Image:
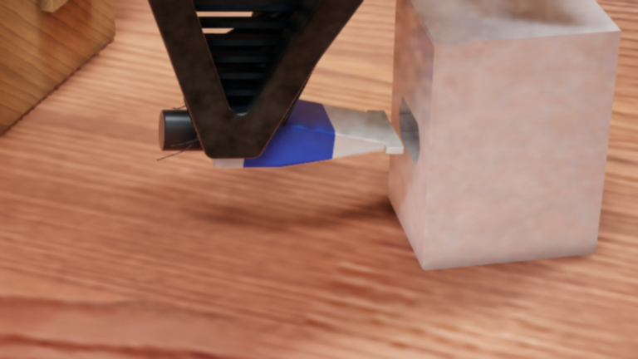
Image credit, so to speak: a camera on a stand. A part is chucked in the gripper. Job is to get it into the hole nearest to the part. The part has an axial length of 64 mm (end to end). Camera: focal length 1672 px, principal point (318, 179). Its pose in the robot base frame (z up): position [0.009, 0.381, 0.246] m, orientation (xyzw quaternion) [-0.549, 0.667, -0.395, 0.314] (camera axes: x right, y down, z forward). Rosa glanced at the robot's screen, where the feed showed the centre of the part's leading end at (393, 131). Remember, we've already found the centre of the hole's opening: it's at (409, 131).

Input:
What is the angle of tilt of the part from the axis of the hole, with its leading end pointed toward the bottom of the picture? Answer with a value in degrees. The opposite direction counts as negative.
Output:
5
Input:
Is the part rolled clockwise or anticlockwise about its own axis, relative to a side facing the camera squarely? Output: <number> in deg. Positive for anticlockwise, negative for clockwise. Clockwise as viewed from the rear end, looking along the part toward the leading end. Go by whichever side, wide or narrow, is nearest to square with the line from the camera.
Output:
-27
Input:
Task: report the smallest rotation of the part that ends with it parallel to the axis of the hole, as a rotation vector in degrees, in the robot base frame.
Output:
[-6, 0, -1]
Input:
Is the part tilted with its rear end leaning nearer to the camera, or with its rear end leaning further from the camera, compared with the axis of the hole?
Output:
Nearer
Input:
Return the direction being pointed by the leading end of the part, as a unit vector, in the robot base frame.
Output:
[0.01, -0.99, -0.10]
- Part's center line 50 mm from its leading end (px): (213, 130)
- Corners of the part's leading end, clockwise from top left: (384, 109), (404, 146), (403, 154), (383, 117)
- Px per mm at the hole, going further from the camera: 0.9
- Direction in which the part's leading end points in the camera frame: [0.97, 0.00, 0.24]
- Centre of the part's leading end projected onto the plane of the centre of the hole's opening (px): (408, 130)
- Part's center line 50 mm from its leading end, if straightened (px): (212, 146)
